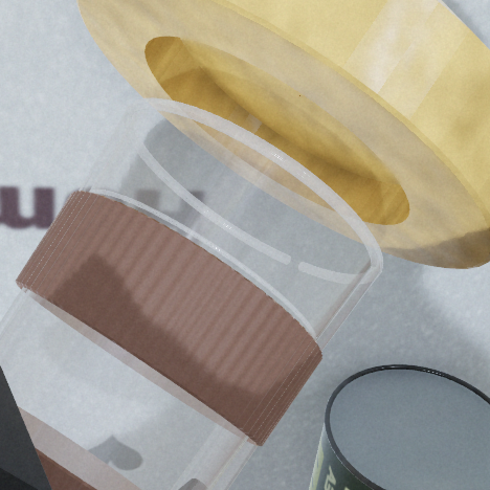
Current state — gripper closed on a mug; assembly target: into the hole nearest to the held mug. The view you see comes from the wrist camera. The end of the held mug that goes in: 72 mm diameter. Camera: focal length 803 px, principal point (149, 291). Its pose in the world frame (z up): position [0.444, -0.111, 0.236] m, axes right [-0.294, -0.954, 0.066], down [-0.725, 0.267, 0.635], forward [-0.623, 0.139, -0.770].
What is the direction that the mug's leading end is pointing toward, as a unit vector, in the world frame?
[0.36, -0.73, -0.58]
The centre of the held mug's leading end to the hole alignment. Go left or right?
Left
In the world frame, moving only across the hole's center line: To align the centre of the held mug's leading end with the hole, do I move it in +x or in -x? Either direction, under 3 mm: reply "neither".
+x
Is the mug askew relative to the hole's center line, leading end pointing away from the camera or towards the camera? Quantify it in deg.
Away, 5 degrees
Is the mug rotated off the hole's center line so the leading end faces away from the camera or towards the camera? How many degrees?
Away, 5 degrees
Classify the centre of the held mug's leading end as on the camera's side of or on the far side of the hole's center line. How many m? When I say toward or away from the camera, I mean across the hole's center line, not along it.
Far side, 0.004 m
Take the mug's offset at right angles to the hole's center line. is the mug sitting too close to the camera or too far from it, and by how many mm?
too far from the camera, 4 mm
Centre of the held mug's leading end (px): (250, 193)
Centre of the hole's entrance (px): (272, 137)
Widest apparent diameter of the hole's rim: 312 px
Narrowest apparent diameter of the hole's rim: 88 px
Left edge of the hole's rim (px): (144, 52)
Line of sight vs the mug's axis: 73 degrees
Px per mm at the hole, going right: 4.2
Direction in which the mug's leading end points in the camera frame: [0.55, -0.82, 0.13]
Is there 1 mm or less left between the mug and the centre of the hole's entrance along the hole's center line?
No
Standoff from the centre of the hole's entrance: 0.013 m
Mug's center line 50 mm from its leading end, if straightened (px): (134, 364)
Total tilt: 6 degrees
